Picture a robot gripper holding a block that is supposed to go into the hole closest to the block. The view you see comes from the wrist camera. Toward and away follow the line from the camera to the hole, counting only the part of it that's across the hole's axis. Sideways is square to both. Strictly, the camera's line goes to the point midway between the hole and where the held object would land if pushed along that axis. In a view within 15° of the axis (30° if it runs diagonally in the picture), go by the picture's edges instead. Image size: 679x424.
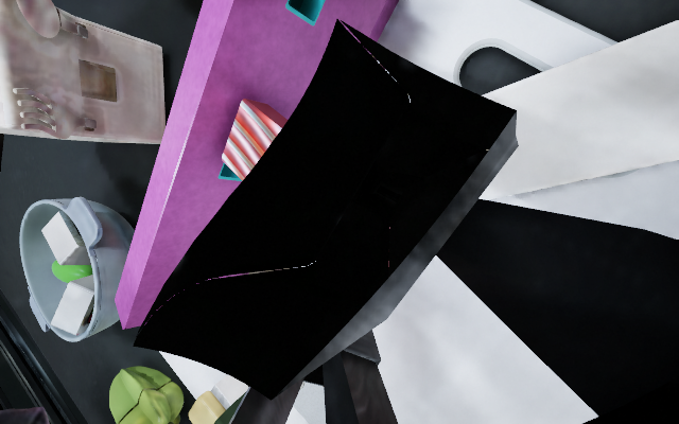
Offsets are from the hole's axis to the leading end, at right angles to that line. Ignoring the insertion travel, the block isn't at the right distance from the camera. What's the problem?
It's too close to the camera.

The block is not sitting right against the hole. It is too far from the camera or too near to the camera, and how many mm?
Too near to the camera, by 9.1 mm.

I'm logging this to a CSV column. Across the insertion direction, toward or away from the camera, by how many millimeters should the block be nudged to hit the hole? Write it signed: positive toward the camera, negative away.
-9.1

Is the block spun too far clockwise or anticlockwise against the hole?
anticlockwise

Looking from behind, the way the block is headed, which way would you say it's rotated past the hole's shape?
Counterclockwise.

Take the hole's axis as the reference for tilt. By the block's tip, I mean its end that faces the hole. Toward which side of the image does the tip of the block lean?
Left

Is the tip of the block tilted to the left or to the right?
The tip is tilted to the left.

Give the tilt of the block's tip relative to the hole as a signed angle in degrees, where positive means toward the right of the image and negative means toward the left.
-5°

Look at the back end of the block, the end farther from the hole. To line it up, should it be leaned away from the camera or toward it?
Toward it
